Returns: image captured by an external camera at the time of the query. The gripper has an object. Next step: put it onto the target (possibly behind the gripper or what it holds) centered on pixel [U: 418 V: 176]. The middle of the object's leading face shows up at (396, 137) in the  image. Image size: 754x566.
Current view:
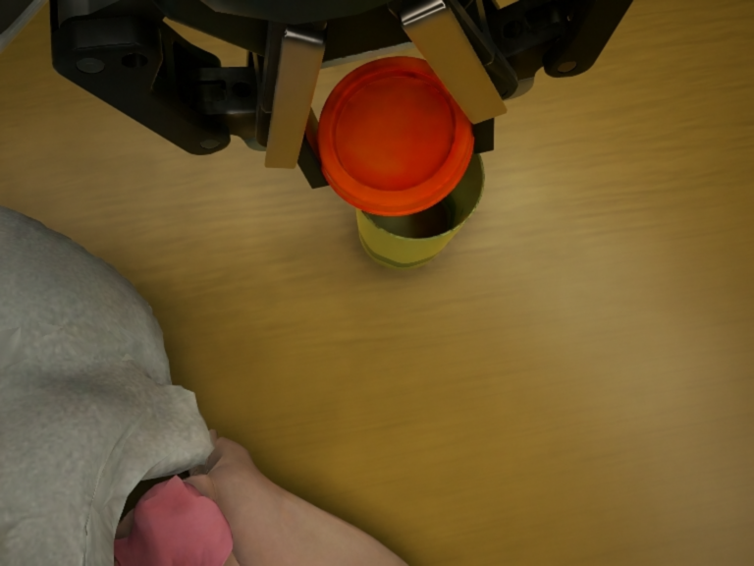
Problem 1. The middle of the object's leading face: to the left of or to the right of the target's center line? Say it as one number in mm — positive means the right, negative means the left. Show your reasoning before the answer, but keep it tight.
Lower end at (396, 137), target at (418, 176)
Gap along the axis ≈ 11.5 mm
Pushed straight on, it lands at (395, 153)
Its miss has a component of 24.4 px to the left
Scale that way ≈ 2.97 px/mm
Offset = 24.4 / 2.97 = 8.2 mm
=> -8.2

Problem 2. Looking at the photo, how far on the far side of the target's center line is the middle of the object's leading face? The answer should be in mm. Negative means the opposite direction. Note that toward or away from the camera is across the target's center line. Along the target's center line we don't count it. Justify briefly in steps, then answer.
Lower end at (396, 137), target at (418, 176)
Gap along the axis ≈ 11.5 mm
Pushed straight on, it lands at (395, 153)
Its miss has a component of 21.4 px further from the camera
Scale that way ≈ 2.71 px/mm
Offset = 21.4 / 2.71 = 7.9 mm
=> 7.9

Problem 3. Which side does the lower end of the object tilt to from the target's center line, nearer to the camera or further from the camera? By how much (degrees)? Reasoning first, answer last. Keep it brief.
If it were straight, the object would be seen about 28° from end-on
It's seen about 22° from end-on
Its upper end leans 28 - 22 = 6° nearer to the camera, so its lower end points further from the camera
=> further, 6°
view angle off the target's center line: 25°
